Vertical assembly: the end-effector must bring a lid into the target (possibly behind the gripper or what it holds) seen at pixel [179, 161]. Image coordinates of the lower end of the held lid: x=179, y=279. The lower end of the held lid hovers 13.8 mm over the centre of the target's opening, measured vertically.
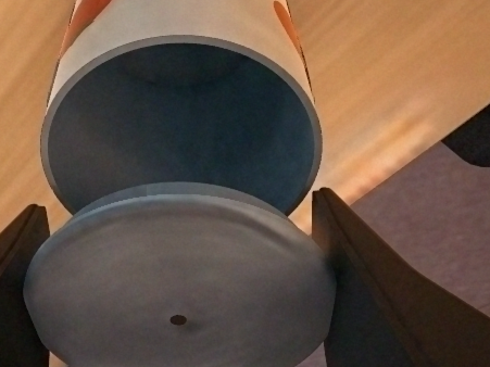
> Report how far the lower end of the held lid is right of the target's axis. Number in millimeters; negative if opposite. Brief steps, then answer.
Leading end at x=179, y=279, target at x=179, y=161
Gap along the axis ≈ 13.8 mm
Pushed straight in, it lands at x=179, y=217
Its miss has a component of 0.7 px left
Scale that way ≈ 6.05 px/mm
Offset = 0.7 / 6.05 = 0.1 mm
=> -0.1

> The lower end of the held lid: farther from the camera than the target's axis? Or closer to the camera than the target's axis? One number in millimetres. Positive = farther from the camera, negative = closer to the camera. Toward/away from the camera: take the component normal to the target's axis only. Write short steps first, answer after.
Leading end at x=179, y=279, target at x=179, y=161
Gap along the axis ≈ 13.8 mm
Pushed straight in, it lands at x=179, y=217
Its miss has a component of 55.5 px farther from the camera
Scale that way ≈ 4.48 px/mm
Offset = 55.5 / 4.48 = 12.4 mm
=> 12.4

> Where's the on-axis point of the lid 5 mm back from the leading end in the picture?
x=179, y=305

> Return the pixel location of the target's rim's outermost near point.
x=179, y=41

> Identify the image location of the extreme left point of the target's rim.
x=47, y=161

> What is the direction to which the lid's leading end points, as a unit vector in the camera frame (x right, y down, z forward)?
[0.04, -0.68, 0.73]

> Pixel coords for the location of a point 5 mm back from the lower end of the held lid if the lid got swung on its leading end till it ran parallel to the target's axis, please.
x=179, y=305

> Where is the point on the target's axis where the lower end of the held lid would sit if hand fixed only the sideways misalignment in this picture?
x=179, y=223
